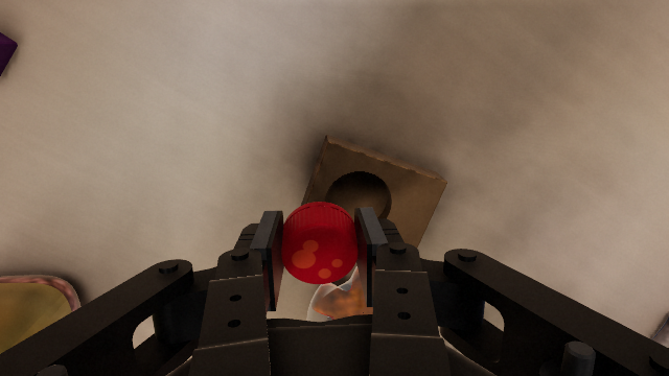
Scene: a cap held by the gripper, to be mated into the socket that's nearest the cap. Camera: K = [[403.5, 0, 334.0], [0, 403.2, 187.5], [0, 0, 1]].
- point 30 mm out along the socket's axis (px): [368, 229]
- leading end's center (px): [319, 232]
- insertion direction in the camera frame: [-0.08, -0.32, 0.95]
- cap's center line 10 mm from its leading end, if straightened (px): [320, 243]
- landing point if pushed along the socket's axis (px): [316, 205]
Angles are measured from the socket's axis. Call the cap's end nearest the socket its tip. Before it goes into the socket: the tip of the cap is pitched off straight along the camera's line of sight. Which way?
Toward the lens
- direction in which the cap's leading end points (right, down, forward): [-0.06, -0.49, 0.87]
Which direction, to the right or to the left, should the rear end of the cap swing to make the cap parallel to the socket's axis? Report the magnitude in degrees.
3° right
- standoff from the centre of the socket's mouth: 30.2 mm
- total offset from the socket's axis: 20.0 mm
